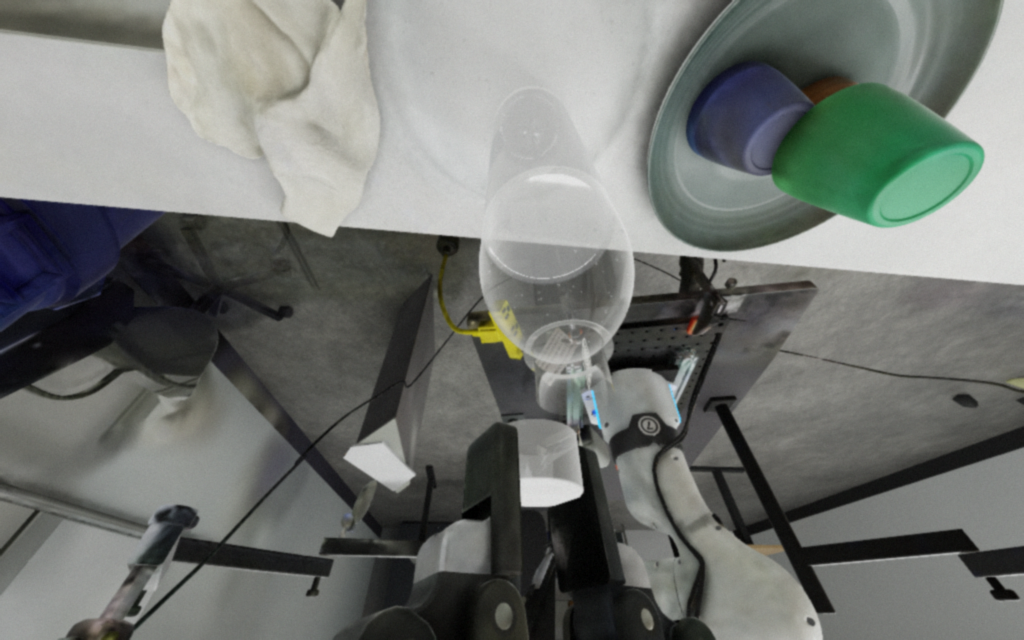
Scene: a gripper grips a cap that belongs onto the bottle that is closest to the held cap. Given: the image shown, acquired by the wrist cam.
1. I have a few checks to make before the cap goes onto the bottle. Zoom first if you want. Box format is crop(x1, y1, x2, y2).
crop(400, 270, 670, 540)
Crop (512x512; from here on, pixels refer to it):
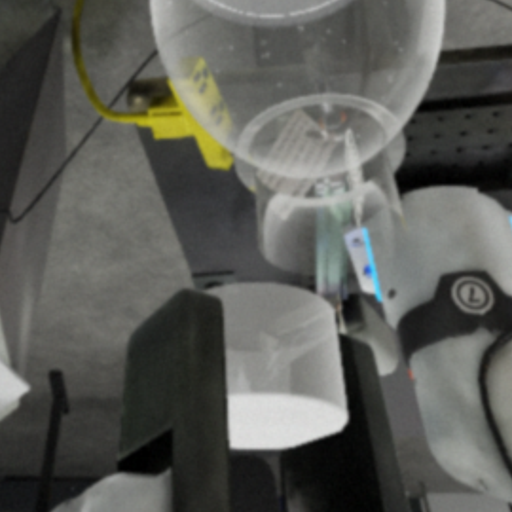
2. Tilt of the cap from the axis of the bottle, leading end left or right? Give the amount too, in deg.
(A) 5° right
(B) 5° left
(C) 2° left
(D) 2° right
D
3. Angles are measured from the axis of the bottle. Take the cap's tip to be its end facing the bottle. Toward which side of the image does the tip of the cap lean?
Right
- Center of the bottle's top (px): [319, 160]
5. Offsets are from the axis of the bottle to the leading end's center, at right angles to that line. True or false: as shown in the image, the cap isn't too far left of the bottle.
False
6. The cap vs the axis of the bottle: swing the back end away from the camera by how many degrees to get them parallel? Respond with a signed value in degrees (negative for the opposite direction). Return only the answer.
1
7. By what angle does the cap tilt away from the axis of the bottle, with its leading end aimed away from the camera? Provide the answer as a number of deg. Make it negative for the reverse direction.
1
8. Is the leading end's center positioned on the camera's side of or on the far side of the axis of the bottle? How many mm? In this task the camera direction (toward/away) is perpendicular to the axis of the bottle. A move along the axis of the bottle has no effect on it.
14.2 mm to the far side
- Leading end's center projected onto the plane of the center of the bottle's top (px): [247, 208]
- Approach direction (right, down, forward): [-0.01, -0.72, 0.69]
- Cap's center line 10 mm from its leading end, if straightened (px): [257, 376]
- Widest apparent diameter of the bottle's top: 173 px
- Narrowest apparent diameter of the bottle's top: 103 px
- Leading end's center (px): [254, 320]
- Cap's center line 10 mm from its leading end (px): [256, 376]
